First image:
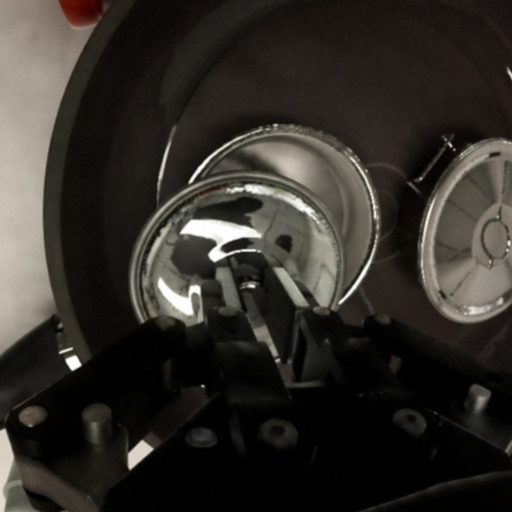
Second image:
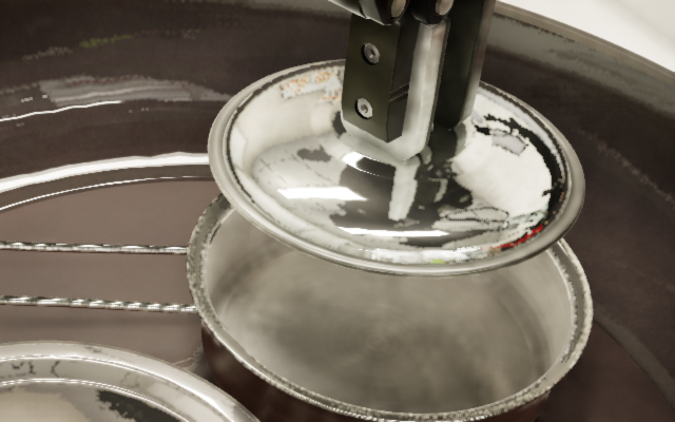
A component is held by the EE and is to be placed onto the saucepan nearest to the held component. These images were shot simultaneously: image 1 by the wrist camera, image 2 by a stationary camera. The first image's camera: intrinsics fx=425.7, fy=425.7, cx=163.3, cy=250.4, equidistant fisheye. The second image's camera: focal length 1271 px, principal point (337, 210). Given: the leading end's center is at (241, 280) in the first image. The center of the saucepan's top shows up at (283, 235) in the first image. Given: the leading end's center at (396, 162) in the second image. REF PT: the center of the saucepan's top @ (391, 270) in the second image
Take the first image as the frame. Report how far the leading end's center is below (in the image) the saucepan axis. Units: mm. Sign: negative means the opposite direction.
15.9
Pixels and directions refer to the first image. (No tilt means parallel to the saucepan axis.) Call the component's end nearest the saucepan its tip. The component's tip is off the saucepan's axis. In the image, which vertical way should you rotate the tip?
Down
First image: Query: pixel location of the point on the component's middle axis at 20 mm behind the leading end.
(249, 301)
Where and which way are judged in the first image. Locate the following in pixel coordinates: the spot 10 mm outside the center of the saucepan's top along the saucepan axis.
(290, 242)
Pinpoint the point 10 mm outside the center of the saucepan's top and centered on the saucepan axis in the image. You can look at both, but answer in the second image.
(397, 238)
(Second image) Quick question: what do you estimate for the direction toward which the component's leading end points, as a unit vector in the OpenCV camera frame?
[-0.10, 0.80, 0.59]
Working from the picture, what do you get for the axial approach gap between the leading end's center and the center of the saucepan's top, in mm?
13.3 mm
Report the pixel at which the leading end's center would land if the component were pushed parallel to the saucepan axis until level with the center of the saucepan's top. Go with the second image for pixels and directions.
(388, 204)
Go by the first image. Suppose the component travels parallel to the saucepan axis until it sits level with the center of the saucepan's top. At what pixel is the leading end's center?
(236, 269)
